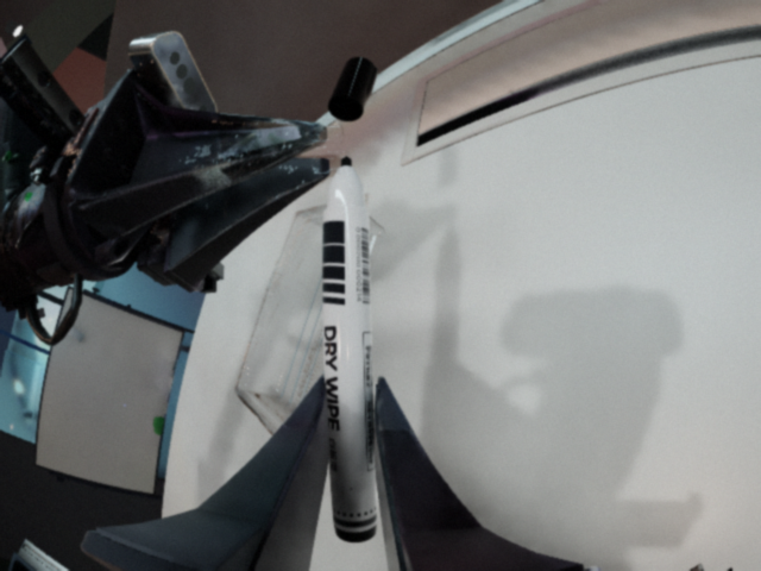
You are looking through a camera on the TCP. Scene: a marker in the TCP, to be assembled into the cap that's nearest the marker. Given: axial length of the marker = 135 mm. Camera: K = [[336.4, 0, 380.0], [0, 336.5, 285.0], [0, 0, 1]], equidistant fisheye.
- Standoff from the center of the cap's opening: 26 mm
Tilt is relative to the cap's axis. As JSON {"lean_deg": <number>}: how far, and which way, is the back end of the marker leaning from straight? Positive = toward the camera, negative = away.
{"lean_deg": -7}
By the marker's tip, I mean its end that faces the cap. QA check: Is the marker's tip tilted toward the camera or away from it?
The tip is tilted 7° toward the camera.
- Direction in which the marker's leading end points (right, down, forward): [-0.03, -0.99, 0.16]
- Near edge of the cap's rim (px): [349, 97]
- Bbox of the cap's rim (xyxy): [329, 96, 361, 120]
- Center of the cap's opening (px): [345, 108]
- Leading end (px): [346, 155]
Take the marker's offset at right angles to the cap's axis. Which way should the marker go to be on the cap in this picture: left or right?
left
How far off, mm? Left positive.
-6 mm
